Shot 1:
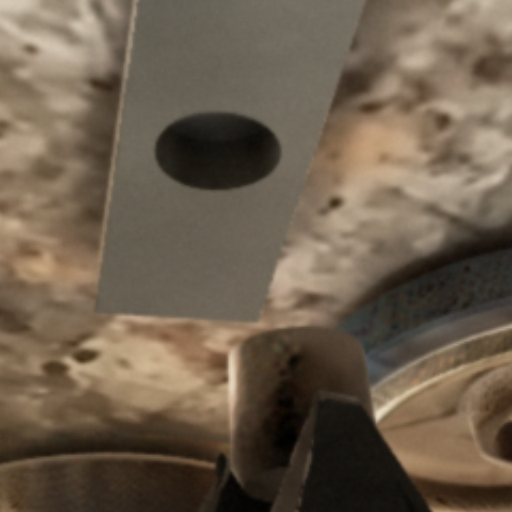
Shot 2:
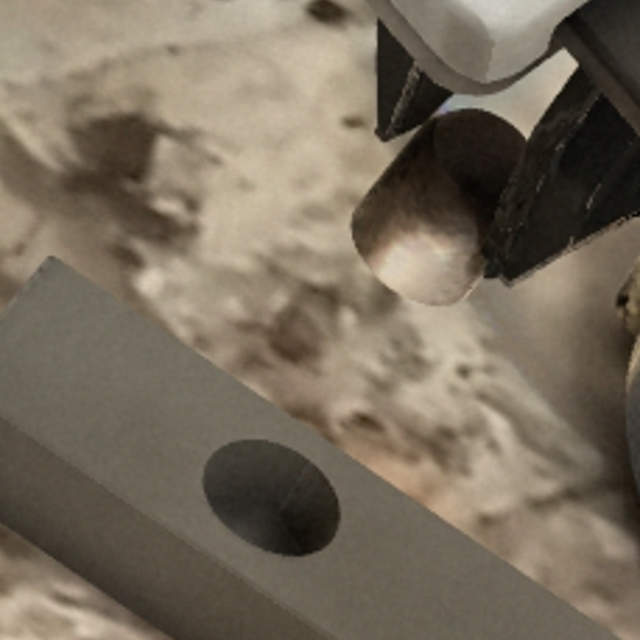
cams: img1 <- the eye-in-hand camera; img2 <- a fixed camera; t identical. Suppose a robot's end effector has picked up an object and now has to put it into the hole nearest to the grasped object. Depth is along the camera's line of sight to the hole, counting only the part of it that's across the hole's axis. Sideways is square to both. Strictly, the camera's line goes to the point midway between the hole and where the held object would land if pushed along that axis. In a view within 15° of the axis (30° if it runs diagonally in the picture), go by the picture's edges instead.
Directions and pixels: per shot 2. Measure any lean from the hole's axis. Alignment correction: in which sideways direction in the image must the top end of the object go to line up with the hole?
Left

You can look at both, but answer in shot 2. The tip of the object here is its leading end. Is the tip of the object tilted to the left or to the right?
The tip is tilted to the left.

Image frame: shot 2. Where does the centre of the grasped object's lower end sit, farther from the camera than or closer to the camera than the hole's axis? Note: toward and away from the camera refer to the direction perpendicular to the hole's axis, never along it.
farther
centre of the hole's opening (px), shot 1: (218, 152)
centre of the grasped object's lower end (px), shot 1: (296, 356)
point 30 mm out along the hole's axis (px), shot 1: (220, 327)
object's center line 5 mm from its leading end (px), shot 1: (299, 393)
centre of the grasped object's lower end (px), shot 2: (413, 248)
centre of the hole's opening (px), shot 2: (272, 496)
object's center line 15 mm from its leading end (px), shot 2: (480, 167)
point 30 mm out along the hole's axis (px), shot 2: (378, 327)
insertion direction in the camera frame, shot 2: [-0.41, 0.65, 0.64]
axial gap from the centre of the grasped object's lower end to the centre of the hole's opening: 34.9 mm
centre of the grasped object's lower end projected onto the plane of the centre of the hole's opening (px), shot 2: (290, 446)
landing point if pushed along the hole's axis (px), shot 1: (283, 150)
